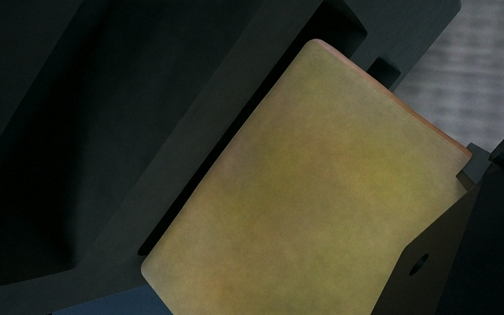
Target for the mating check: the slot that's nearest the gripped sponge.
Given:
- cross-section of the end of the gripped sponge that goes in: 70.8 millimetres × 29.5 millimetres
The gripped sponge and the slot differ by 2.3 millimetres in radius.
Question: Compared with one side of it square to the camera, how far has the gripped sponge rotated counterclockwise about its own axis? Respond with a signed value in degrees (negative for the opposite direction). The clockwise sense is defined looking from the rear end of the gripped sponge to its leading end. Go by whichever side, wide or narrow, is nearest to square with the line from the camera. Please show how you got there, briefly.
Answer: Across its leading end, its midline runs from (166, 260) to (328, 46)
Square to the camera, that would run from (145, 261) to (337, 61)
So it's rolled about 17° counterclockwise
Answer: 17
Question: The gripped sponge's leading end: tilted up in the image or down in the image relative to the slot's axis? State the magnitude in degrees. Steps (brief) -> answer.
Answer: Leading end at (241, 161)
30 mm back along its center line: (329, 245)
If it were straight, that would be at (330, 244)
The difference has a component of 1.1 px down in the image
At about 4.36 px/mm, that's 1.1 / 4.36 = 0.3 mm
Its rear end leans asin(0.3 / 30) = 1° that way, so its leading end points up in the image
Answer: up, 1°
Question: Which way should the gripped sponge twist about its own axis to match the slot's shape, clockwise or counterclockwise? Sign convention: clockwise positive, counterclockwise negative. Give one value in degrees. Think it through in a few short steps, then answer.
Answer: Across its leading end, its midline runs from (166, 260) to (328, 46)
Matched to the slot, that would run from (165, 260) to (329, 47)
So it's rolled about 1° counterclockwise
Answer: 1
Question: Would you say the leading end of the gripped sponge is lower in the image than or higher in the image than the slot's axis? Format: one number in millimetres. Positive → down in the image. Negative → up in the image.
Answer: 6.3
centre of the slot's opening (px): (256, 140)
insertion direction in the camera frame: [-0.68, -0.64, 0.36]
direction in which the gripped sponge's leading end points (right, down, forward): [-0.67, -0.64, 0.37]
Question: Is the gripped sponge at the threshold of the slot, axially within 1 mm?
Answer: yes
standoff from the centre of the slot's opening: 0.4 mm
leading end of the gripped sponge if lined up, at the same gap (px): (257, 141)
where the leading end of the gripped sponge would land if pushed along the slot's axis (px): (240, 160)
